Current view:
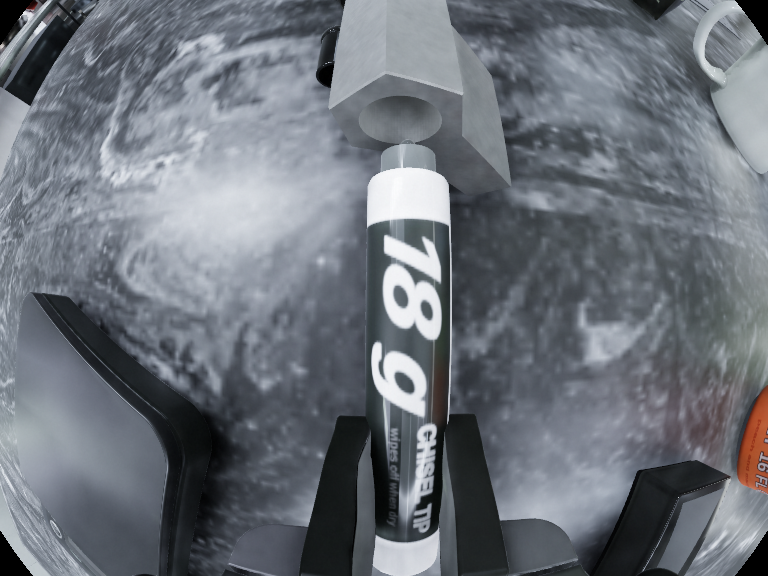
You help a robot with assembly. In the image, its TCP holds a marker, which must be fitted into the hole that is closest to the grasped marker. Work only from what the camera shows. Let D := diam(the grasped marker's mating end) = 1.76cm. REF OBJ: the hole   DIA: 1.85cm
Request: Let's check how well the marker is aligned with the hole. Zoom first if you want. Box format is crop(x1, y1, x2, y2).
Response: crop(200, 80, 630, 510)
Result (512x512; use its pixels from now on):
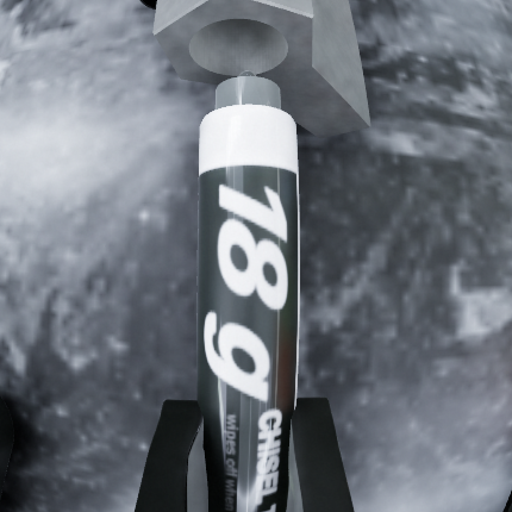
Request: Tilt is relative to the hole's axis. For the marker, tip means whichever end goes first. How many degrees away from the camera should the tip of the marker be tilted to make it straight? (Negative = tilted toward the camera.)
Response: 3°
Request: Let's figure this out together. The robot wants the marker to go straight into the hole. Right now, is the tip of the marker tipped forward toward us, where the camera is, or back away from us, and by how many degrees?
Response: Forward toward us, 3 degrees.
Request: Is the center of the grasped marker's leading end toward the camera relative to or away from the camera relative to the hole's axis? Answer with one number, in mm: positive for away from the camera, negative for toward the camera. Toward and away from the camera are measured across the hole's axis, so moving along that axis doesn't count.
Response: 3.9
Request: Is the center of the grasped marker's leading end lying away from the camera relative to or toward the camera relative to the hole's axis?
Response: away
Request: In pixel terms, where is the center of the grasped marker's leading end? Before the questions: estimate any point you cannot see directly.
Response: (247, 71)
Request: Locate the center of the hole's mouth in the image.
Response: (238, 50)
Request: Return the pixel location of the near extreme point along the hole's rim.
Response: (237, 18)
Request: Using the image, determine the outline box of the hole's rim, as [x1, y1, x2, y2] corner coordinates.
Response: [188, 18, 288, 75]
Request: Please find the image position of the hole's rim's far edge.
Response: (239, 76)
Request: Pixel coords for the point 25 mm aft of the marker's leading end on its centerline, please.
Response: (249, 196)
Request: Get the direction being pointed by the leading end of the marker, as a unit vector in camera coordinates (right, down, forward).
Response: [0.01, -1.00, 0.06]
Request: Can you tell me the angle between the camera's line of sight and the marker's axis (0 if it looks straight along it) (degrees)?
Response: 59
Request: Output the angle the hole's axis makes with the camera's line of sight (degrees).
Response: 53
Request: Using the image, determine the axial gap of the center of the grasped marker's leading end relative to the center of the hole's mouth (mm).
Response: 2.6
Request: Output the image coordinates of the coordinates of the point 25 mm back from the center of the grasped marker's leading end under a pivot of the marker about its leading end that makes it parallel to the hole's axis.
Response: (248, 194)
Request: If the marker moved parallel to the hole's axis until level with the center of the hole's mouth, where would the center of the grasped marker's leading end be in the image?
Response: (247, 61)
